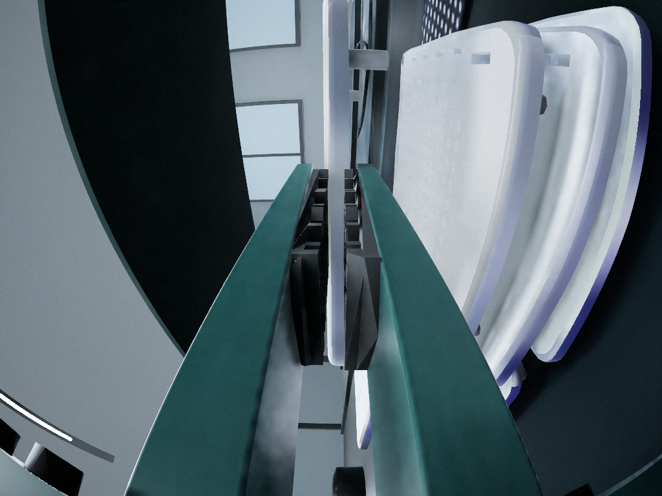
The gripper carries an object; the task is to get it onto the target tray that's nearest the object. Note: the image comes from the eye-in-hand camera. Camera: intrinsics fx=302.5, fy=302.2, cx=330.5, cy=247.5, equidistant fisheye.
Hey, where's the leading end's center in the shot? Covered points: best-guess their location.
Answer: (368, 175)
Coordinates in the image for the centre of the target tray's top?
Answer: (421, 179)
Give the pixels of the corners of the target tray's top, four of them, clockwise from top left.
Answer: (400, 47), (526, 13), (430, 391), (387, 229)
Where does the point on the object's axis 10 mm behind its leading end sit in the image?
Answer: (345, 175)
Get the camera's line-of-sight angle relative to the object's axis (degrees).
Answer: 83
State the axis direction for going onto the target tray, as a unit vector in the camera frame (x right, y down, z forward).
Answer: [1.00, 0.01, -0.01]
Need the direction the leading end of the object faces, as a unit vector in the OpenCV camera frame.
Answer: [1.00, -0.01, 0.00]
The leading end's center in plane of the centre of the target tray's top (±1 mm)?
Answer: no
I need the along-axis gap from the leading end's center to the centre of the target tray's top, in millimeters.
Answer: 21
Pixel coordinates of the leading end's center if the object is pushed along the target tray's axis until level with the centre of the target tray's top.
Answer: (415, 176)
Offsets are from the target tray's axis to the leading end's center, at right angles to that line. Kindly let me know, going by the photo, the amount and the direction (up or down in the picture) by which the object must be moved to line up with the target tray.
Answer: Down, 1 mm
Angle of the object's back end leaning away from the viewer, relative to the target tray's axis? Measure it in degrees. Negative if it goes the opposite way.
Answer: -1
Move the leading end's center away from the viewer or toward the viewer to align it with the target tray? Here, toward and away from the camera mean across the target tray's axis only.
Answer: toward
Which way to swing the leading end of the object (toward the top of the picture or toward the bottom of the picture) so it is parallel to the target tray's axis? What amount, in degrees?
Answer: 1° down
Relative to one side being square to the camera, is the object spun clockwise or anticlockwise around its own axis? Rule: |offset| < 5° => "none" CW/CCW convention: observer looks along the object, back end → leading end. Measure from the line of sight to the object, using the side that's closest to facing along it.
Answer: clockwise
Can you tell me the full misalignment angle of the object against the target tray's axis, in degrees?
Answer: 1
